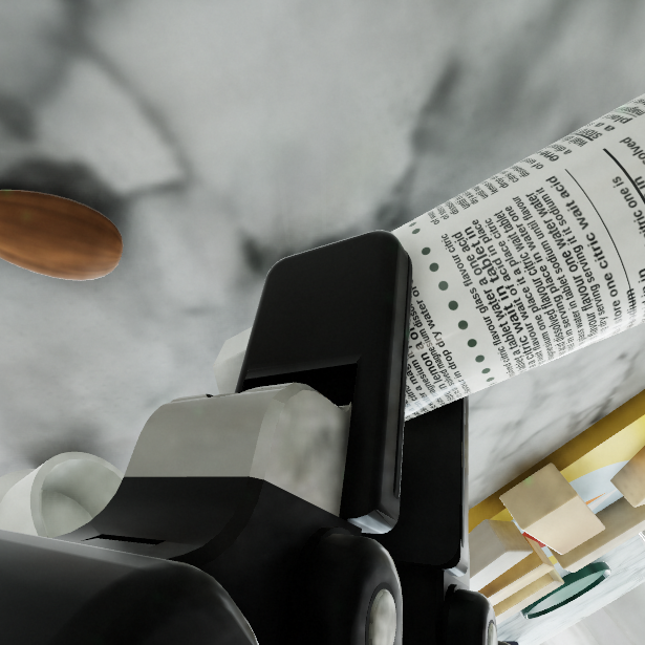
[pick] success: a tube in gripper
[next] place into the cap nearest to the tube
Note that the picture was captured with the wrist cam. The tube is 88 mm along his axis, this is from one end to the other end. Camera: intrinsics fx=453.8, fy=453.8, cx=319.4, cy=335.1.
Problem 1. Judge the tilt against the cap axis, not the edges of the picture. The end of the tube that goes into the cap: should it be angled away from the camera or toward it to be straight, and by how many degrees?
Toward the camera, 10.1°
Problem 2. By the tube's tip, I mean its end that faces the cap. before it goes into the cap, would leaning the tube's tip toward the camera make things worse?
no
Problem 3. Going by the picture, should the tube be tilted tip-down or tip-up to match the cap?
tip-down
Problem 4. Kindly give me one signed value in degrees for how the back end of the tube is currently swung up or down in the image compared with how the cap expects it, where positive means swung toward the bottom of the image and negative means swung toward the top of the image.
+10.1°
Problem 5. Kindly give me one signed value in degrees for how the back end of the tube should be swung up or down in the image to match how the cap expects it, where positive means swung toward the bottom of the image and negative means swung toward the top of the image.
-10.1°
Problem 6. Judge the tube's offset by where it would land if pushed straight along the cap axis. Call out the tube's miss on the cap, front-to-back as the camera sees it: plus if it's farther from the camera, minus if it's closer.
-1.5 mm
